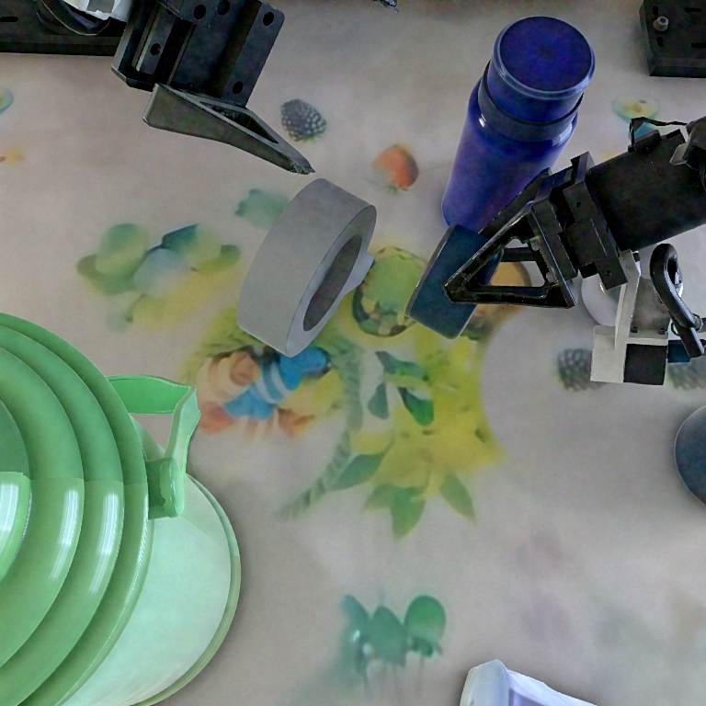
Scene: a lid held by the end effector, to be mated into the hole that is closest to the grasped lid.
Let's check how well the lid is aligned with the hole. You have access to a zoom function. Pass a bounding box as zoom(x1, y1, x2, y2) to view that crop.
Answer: zoom(270, 80, 600, 410)
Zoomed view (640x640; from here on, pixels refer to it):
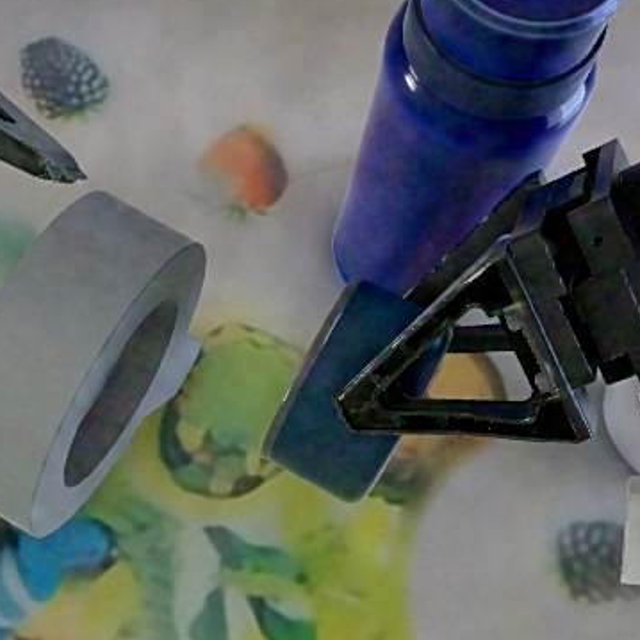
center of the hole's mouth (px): [121, 394]
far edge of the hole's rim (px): [141, 401]
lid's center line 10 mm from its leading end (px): [331, 378]
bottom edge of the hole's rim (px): [69, 487]
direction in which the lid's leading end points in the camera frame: [-0.87, -0.48, 0.09]
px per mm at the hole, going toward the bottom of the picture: 2.9
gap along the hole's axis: 50.5 mm
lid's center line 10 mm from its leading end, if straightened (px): [331, 379]
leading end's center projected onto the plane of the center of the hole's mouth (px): [181, 295]

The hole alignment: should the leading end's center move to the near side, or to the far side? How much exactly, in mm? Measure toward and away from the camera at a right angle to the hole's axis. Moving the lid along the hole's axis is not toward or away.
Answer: Can't tell exactly from this view: probably between 16.0 mm to the near side and 4.0 mm to the near side. A closer look or another angle would help.

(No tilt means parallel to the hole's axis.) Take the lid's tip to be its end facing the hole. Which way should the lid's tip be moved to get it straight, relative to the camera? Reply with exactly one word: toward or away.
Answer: away

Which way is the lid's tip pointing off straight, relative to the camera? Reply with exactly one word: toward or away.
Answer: toward

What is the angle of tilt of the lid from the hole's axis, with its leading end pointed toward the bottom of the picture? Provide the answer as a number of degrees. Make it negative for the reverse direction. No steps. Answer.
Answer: 1

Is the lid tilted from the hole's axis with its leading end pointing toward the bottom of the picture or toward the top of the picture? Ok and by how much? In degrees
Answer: 1° down

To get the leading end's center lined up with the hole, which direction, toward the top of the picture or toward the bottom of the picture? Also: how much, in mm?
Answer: 40.4 mm down

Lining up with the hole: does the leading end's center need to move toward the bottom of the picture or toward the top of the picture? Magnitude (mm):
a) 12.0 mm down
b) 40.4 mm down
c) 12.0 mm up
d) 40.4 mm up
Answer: b
